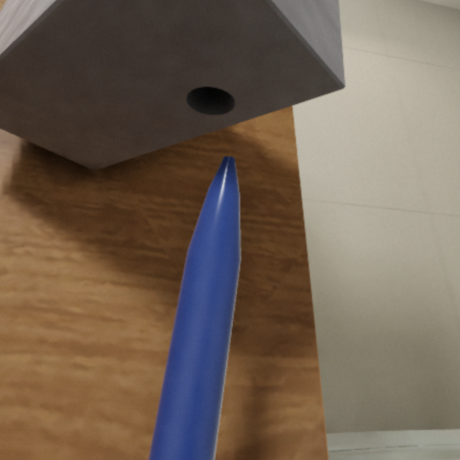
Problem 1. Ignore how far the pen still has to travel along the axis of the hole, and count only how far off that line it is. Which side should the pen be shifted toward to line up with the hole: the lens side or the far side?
the far side

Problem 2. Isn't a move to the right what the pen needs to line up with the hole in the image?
No

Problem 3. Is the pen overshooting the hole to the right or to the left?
right

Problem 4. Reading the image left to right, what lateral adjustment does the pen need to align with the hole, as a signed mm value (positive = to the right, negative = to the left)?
-6 mm

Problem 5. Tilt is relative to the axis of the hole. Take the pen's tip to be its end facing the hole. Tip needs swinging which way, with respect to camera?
Away from the camera.

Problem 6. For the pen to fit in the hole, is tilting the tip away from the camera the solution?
Yes

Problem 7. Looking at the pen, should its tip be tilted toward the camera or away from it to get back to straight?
away

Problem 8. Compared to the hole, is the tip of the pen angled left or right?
Right.

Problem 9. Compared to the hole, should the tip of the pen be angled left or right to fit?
Left.
